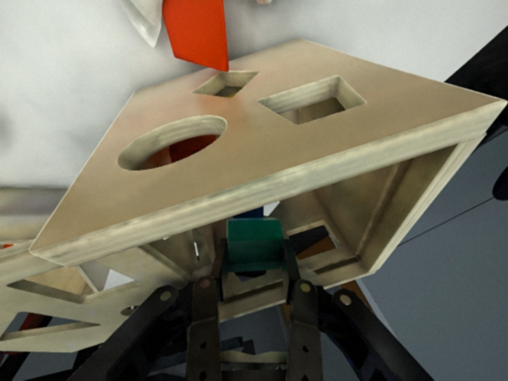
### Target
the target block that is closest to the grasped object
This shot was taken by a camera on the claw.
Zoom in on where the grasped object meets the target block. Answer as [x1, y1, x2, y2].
[200, 180, 300, 280]
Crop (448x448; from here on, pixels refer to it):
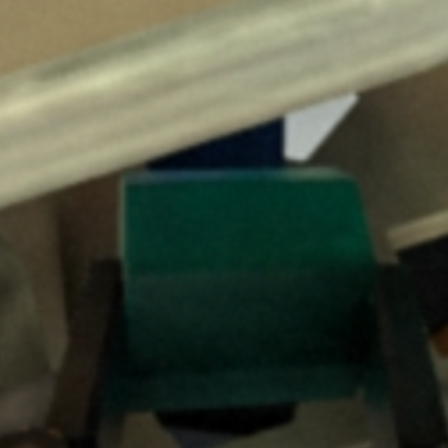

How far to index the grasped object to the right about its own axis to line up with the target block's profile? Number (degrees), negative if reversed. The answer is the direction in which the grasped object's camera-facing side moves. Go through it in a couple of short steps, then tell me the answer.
Across its leading end, its midline runs from (119, 195) to (326, 190)
Matched to the target block, that would run from (120, 203) to (327, 181)
So it's rolled about 8° to the right
So: -8

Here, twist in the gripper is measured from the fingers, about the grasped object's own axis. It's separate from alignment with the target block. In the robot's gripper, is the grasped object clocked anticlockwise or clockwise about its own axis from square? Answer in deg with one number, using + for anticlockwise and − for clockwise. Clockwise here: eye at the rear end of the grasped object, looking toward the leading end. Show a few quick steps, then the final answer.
Across its leading end, its midline runs from (119, 195) to (326, 190)
Square in the fingers, that would run from (120, 202) to (327, 183)
So it's rolled about 7° clockwise
So: -7

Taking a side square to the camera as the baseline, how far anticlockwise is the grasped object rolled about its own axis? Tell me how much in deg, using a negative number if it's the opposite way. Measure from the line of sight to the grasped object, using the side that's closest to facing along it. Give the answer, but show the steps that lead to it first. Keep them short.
Across its leading end, its midline runs from (119, 195) to (326, 190)
Square to the camera, that would run from (121, 205) to (327, 180)
So it's rolled about 10° clockwise
So: -10

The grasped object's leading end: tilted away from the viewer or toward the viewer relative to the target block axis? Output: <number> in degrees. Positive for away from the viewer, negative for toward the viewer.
-1

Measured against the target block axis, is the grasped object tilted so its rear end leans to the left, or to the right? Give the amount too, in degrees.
left, 7°

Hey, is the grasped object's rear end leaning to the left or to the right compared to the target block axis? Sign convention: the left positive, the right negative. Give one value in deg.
+7

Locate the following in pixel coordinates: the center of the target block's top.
(216, 146)

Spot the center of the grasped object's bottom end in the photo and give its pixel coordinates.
(225, 192)

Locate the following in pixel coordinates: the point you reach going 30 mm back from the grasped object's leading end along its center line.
(242, 343)

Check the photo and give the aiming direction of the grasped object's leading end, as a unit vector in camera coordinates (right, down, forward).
[-0.11, -0.73, 0.68]

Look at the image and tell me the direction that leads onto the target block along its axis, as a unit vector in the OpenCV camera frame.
[-0.22, -0.69, 0.69]

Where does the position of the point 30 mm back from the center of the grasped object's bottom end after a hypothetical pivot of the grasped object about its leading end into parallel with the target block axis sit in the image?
(262, 337)

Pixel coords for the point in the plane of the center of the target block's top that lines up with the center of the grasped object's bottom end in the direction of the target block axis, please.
(213, 147)
